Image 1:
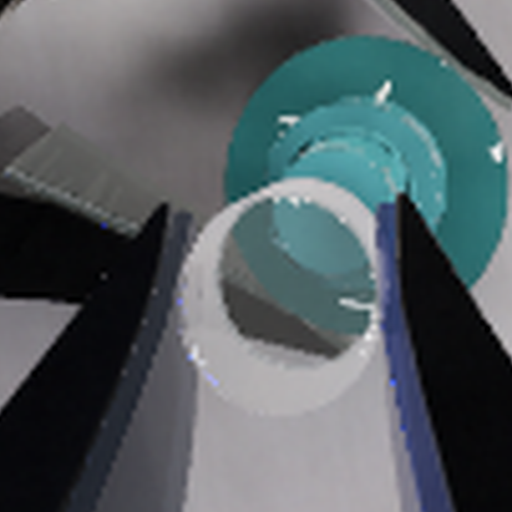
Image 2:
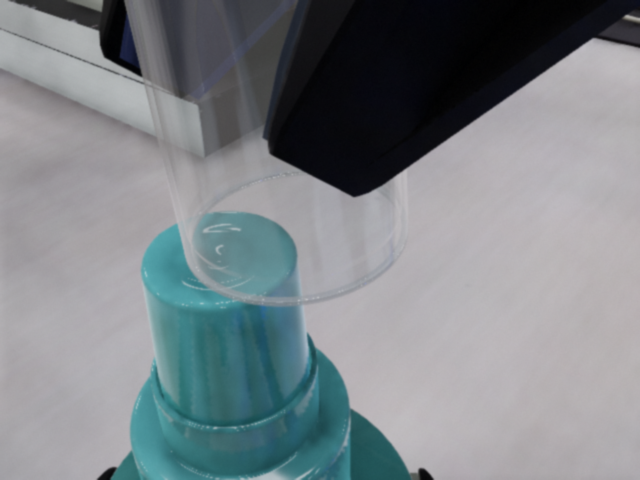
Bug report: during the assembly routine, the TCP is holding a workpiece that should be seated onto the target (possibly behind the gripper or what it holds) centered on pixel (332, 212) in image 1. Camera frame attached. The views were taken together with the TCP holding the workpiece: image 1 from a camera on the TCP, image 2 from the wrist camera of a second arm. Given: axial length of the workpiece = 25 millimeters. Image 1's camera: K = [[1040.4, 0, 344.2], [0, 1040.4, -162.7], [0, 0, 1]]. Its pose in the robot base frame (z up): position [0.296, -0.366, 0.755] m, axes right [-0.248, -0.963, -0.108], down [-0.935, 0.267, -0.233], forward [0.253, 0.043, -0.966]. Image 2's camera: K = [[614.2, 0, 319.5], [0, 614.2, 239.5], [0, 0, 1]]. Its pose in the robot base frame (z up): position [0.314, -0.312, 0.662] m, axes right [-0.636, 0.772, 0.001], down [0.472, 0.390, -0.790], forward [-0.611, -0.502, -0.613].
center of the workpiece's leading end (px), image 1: [302, 272]
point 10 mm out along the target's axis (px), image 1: [321, 222]
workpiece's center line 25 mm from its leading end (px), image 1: [279, 301]
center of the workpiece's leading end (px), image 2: [296, 229]
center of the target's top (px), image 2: [219, 252]
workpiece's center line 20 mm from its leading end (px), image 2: [266, 8]
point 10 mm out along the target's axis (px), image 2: [207, 158]
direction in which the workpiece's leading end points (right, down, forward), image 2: [0.08, 0.80, 0.60]
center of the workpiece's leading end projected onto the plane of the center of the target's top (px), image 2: [296, 245]
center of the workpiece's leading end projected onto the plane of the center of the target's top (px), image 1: [304, 269]

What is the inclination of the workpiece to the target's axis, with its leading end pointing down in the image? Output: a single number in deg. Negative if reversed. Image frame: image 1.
3

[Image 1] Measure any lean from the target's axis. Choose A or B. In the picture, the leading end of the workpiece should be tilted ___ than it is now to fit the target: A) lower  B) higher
B

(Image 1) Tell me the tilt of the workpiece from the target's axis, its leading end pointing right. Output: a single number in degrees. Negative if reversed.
-3

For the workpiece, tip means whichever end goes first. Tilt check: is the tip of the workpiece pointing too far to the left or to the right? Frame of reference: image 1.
left

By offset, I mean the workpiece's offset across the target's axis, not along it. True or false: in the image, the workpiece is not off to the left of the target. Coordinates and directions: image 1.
False

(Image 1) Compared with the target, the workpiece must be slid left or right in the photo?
Right

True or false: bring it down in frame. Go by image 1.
False

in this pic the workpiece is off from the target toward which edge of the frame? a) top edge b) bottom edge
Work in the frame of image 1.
b

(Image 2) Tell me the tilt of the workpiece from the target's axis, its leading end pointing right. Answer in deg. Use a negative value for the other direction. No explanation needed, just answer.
5

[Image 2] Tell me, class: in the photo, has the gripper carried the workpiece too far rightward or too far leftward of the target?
It has carried it too far rightward.
